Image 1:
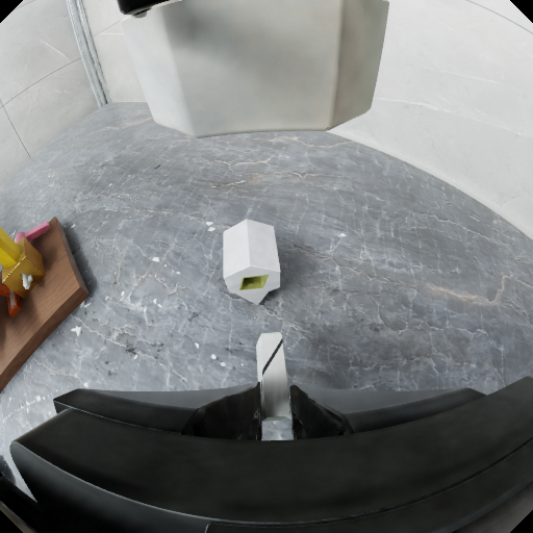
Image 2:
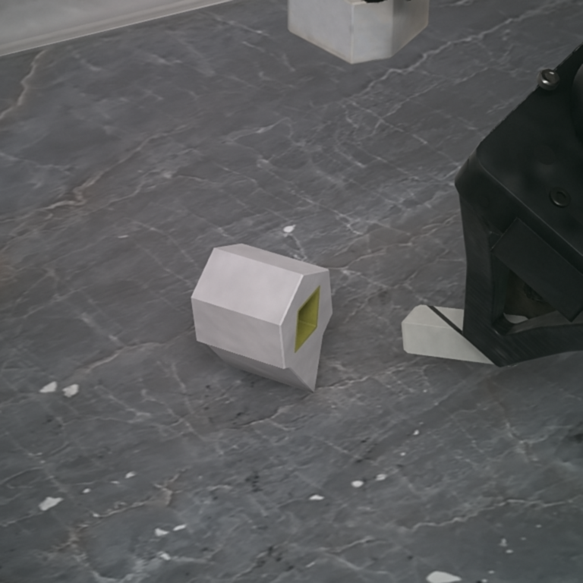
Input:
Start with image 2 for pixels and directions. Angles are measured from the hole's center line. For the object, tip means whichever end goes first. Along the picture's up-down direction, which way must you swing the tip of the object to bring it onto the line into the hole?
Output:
Upward
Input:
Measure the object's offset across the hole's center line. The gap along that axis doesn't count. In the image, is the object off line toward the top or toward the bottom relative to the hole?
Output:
Toward the top
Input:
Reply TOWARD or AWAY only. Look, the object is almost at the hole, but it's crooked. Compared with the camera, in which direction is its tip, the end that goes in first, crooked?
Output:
AWAY
